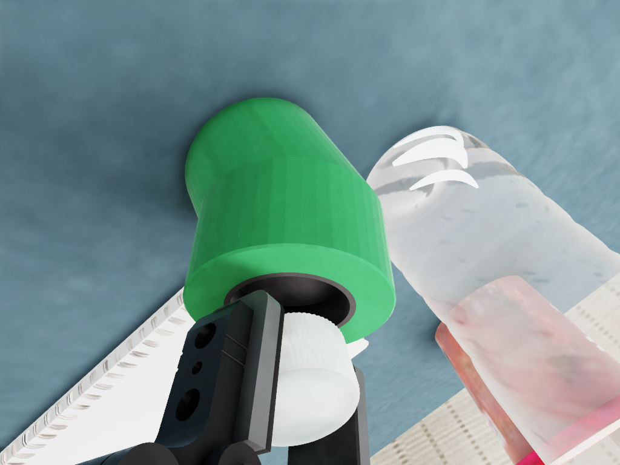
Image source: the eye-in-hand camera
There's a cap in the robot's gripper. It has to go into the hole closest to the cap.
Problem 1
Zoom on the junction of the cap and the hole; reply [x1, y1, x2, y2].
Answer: [230, 240, 440, 450]
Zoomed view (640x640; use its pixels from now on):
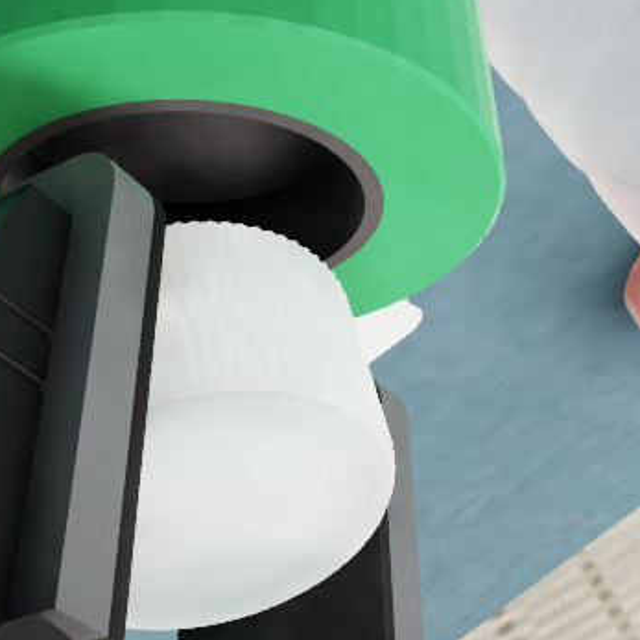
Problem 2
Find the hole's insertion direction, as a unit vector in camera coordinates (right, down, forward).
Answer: [-0.01, -0.78, 0.63]
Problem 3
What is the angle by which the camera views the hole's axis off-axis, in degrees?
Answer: 61
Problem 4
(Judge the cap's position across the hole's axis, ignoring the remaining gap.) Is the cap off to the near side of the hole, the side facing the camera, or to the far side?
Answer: far
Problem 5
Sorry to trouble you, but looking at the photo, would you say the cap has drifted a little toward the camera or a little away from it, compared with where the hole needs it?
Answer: away
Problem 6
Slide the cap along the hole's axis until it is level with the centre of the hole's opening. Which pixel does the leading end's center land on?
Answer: [178, 229]
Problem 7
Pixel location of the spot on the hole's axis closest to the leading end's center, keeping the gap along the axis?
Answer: [180, 334]
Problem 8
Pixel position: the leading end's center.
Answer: [175, 350]
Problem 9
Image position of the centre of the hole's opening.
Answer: [183, 211]
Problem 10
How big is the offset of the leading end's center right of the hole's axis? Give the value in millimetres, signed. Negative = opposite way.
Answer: -0.4
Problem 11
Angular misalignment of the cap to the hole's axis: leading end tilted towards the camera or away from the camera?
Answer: away
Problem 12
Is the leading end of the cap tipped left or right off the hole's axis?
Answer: left
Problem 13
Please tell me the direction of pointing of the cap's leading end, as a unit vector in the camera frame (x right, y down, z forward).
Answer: [-0.19, -0.55, 0.81]
